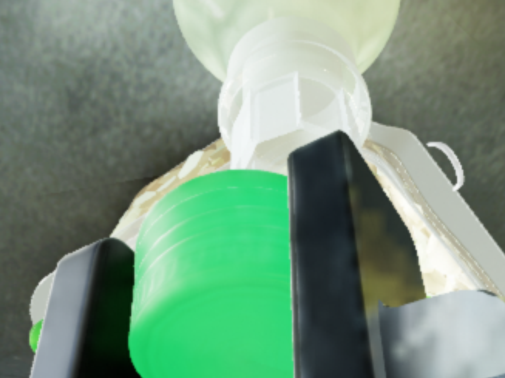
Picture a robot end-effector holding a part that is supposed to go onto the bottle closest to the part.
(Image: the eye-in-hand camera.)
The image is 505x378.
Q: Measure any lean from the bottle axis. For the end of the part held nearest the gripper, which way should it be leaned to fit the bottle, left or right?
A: left

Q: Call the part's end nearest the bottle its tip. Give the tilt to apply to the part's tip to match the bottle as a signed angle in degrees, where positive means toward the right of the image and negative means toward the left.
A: +2°

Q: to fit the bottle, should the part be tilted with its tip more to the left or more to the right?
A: right

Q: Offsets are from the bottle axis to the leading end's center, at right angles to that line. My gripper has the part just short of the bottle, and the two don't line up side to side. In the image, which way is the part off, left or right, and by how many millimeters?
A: Left, 7.7 mm

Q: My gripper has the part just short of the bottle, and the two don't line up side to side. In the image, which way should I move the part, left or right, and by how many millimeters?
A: Right, 7.7 mm

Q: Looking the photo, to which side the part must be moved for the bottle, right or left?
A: Right

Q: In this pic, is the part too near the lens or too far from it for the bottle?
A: Too near

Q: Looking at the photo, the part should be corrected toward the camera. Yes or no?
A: No

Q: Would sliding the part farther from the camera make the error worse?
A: No

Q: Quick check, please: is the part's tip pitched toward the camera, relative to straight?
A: Yes

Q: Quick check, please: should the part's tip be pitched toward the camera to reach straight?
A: No

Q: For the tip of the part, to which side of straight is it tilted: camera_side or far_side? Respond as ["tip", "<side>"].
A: ["tip", "camera_side"]
